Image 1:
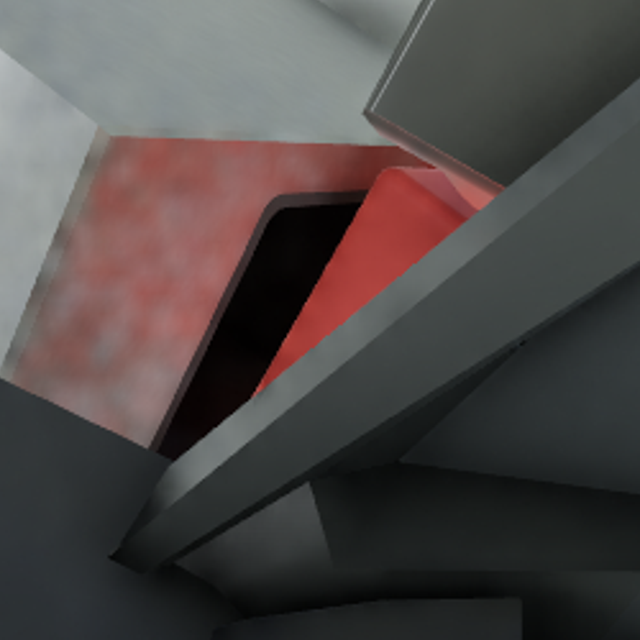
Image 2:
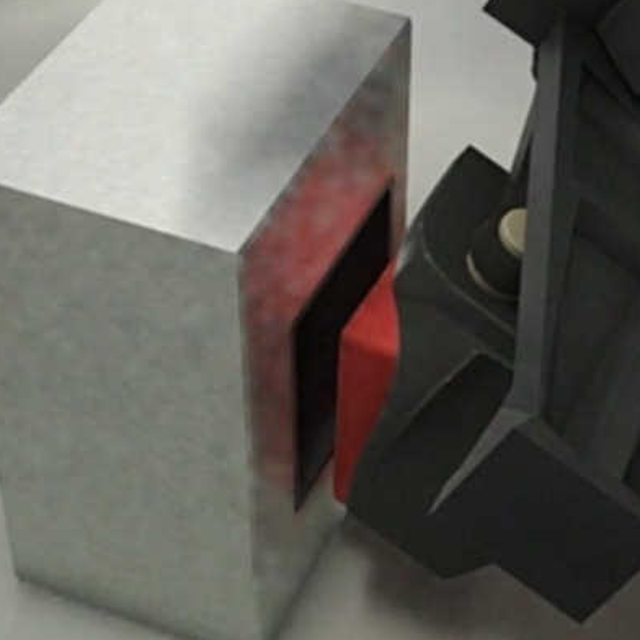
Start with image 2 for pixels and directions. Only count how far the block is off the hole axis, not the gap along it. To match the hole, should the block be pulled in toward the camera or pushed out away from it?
Pulled in
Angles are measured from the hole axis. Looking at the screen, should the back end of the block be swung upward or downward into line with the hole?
upward
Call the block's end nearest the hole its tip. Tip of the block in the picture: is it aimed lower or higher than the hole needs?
higher
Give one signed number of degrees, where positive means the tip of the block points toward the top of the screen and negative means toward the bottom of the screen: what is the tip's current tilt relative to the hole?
2
